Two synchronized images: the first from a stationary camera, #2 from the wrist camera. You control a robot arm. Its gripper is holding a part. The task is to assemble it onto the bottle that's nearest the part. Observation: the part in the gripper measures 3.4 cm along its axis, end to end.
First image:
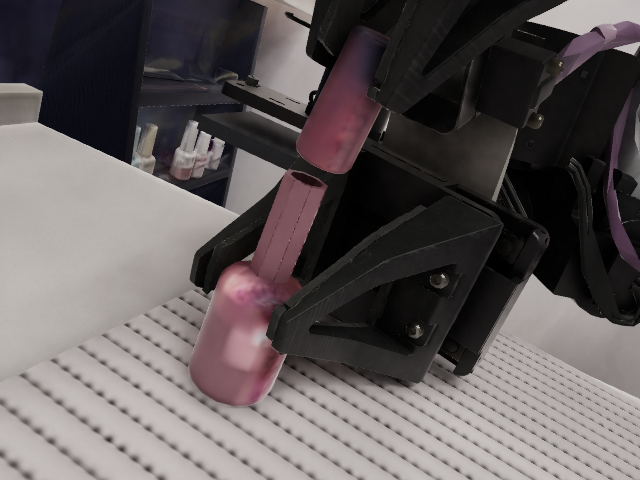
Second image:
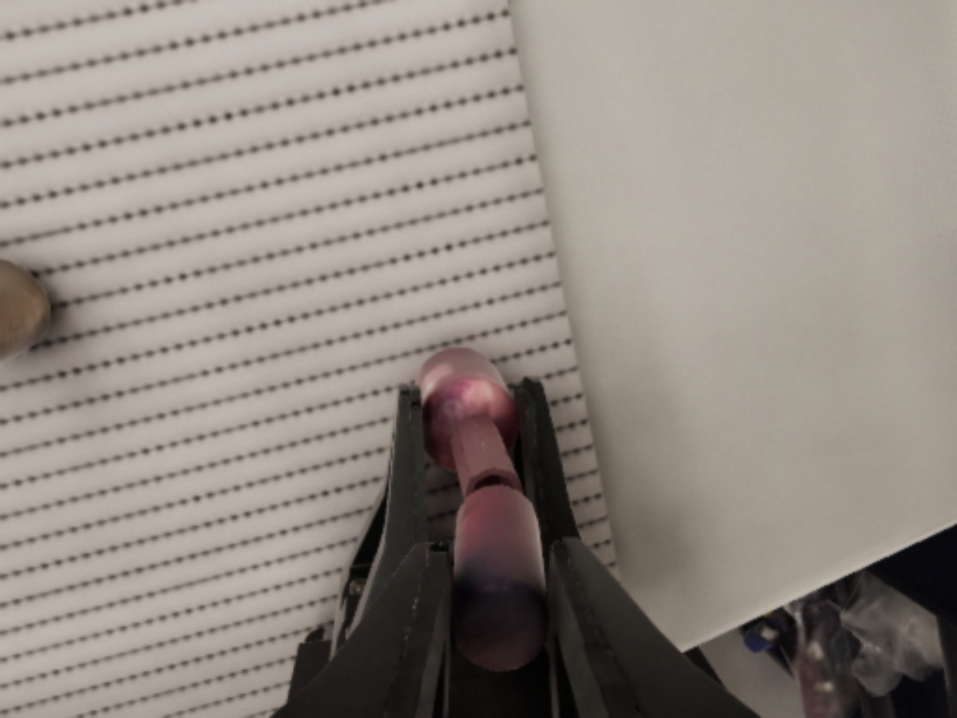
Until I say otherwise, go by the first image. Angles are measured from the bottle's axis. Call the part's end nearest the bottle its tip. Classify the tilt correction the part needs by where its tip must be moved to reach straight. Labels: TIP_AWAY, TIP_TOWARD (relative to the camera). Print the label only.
TIP_TOWARD

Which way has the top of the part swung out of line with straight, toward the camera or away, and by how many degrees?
Toward the camera, 10°

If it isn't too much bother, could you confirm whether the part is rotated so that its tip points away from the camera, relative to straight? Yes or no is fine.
Yes

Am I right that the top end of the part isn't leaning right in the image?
No

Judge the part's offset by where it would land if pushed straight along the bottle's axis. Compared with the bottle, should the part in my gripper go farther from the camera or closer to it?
It should go closer to the camera.

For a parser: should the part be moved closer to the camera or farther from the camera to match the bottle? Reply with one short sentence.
It should be moved closer to the camera.

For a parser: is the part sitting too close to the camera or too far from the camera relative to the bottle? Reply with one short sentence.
It is too far from the camera.

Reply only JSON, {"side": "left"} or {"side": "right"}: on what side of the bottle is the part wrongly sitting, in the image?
{"side": "right"}
